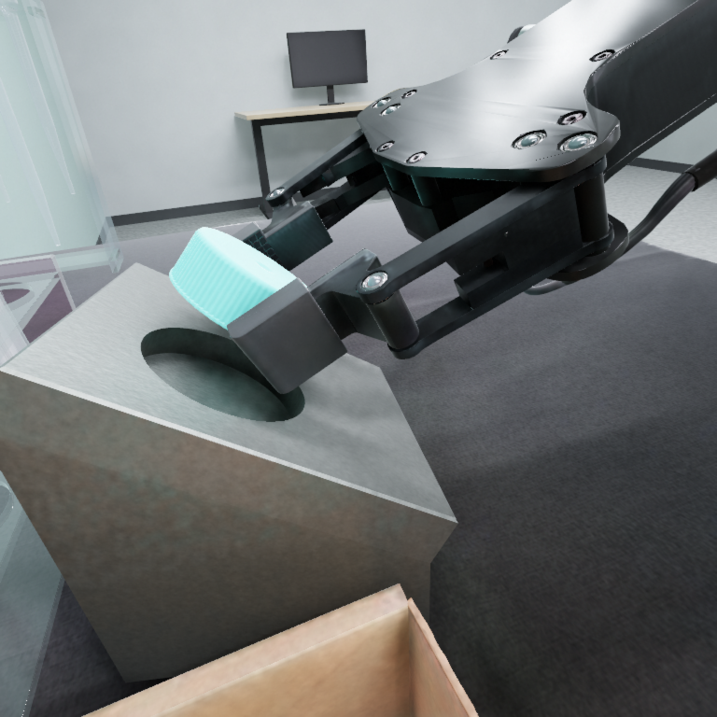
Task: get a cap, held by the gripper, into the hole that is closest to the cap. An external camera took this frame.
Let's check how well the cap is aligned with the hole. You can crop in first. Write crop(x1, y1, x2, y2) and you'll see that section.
crop(40, 130, 400, 490)
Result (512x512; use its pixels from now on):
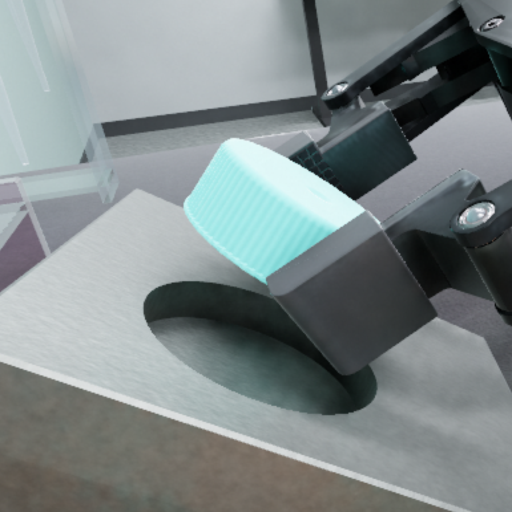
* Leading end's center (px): (280, 256)
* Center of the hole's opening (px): (268, 342)
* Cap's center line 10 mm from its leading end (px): (311, 208)
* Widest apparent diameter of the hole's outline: 250 px
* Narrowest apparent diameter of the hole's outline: 100 px
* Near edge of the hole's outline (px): (246, 396)
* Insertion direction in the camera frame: [-0.46, 0.84, 0.27]
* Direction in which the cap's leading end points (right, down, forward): [-0.57, 0.79, 0.22]
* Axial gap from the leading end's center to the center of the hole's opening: 12.2 mm
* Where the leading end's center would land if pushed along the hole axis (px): (253, 316)
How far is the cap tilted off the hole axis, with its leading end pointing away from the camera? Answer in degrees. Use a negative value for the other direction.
-1
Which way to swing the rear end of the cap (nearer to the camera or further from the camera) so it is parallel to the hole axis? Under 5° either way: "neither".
neither
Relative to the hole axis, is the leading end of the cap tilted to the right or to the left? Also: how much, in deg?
Left, 7°
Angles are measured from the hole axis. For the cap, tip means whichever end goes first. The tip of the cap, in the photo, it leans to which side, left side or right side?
left
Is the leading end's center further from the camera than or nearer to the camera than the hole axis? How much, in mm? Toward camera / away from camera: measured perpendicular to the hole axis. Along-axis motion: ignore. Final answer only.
Further, 8.1 mm
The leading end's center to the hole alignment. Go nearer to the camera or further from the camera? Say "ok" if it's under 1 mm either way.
Nearer
